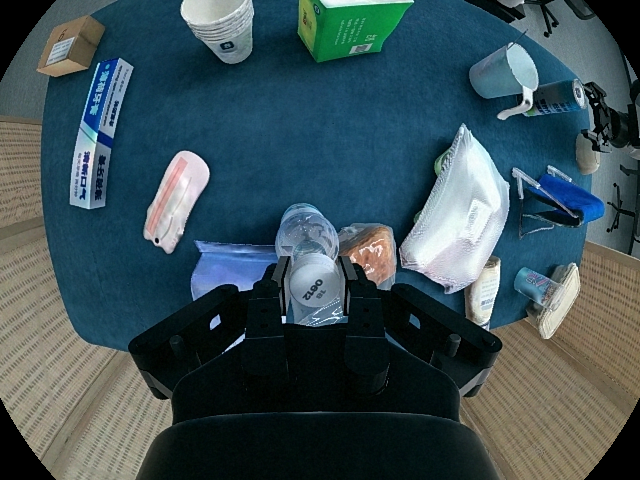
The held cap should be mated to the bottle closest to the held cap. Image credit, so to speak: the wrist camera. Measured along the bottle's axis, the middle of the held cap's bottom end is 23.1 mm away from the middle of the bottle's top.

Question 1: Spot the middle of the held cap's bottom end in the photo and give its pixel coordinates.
(314, 274)

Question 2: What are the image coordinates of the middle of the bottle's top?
(311, 262)

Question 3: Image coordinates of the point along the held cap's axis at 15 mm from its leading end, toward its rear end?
(314, 286)

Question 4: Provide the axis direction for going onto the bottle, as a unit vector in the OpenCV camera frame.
[-0.12, -0.25, 0.96]

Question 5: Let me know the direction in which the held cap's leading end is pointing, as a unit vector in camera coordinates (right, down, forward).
[-0.03, -0.33, 0.94]

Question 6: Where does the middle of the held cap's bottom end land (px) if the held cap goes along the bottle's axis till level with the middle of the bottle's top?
(311, 262)

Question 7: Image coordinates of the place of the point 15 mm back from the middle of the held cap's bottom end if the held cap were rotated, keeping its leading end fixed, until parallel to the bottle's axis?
(316, 284)

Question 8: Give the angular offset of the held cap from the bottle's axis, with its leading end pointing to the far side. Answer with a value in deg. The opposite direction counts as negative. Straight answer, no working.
-4

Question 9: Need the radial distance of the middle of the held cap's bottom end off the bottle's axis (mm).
0.3 mm
